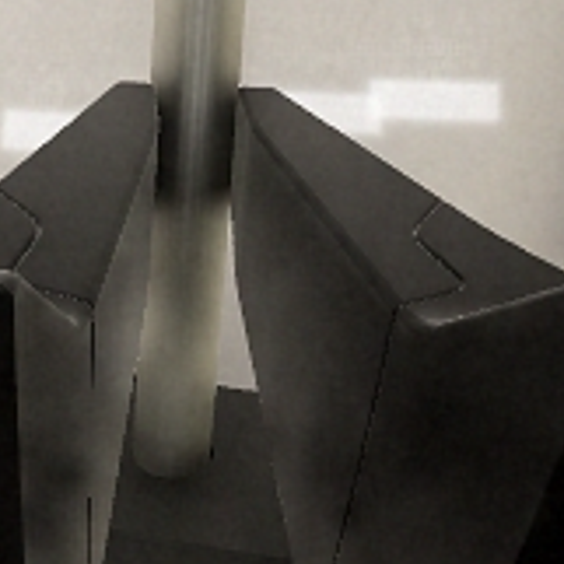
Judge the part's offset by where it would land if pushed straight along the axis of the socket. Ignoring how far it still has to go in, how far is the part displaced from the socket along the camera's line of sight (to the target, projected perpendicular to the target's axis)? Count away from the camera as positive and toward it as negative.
-2.8 mm
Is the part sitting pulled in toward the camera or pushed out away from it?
Pulled in toward the camera, 2.8 mm.
